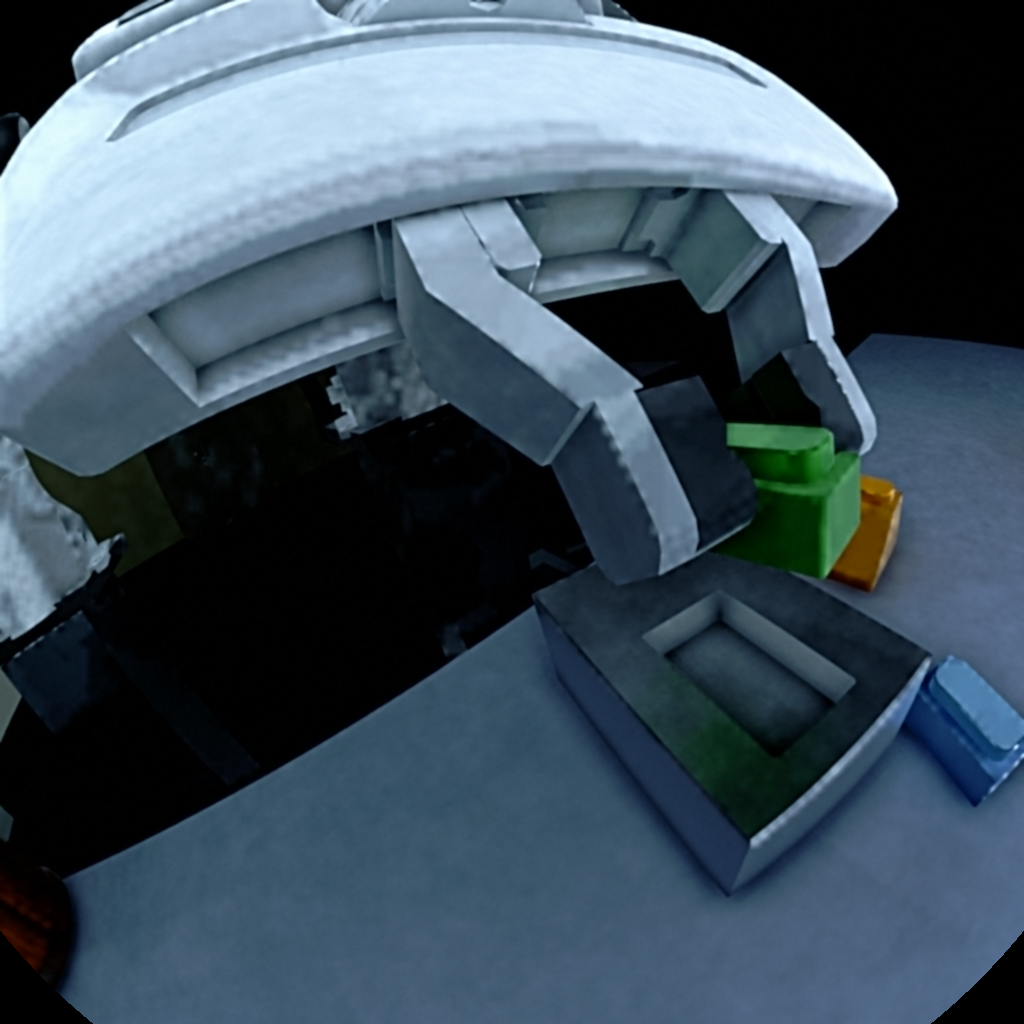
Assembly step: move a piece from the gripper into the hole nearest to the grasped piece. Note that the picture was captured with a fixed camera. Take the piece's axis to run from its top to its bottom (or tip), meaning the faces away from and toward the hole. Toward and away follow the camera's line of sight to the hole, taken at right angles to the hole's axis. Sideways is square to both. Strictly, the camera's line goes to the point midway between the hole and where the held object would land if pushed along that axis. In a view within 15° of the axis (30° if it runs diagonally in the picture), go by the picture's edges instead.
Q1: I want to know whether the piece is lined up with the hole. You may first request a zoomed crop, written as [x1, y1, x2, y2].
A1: [500, 380, 970, 850]
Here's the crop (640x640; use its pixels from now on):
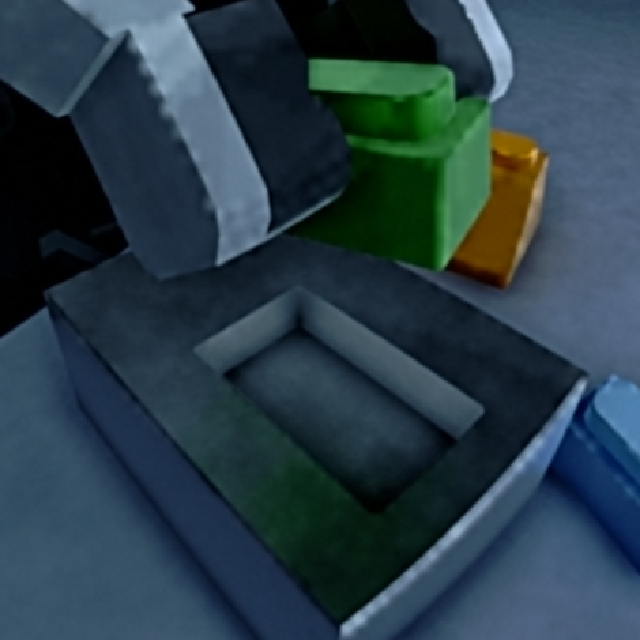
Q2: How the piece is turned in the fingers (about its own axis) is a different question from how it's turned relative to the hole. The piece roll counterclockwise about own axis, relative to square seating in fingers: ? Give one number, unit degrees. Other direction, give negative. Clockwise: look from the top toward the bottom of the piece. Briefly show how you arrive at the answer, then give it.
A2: Across its bottom, its midline runs from (221, 179) to (469, 229)
Square in the fingers, that would run from (241, 168) to (452, 247)
So it's rolled about 13° counterclockwise
So: +13
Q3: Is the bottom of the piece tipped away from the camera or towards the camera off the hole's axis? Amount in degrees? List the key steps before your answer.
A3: Bottom at (332, 201)
10 mm back along its center line: (324, 112)
If it were straight, that would be at (328, 115)
The difference has a component of 3.4 px away from the camera
At about 4.04 px/mm, that's 3.4 / 4.04 = 0.8 mm
Its top leans asin(0.8 / 10) = 5° that way, so its bottom points towards the camera
So: 5° towards
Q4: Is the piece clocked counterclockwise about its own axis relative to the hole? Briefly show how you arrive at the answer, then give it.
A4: Across its bottom, its midline runs from (221, 179) to (469, 229)
Matched to the hole, that would run from (242, 168) to (452, 248)
So it's rolled about 14° counterclockwise
So: yes
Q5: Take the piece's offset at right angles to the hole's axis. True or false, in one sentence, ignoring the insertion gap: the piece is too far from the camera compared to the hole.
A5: True, it is too far from the camera.
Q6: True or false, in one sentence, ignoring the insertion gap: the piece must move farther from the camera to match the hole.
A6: False, it must not move farther from the camera.
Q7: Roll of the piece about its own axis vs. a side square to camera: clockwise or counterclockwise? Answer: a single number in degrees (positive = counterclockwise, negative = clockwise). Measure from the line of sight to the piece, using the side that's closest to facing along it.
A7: -31
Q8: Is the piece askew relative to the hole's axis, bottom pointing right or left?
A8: right
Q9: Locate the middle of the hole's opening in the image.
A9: (333, 380)
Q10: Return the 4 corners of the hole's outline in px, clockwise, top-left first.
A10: (191, 349), (298, 284), (486, 409), (373, 515)
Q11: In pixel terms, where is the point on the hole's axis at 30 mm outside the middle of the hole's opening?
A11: (338, 173)
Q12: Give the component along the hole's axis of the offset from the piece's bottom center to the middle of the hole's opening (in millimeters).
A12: 25.7
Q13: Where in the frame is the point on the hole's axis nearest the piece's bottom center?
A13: (338, 210)
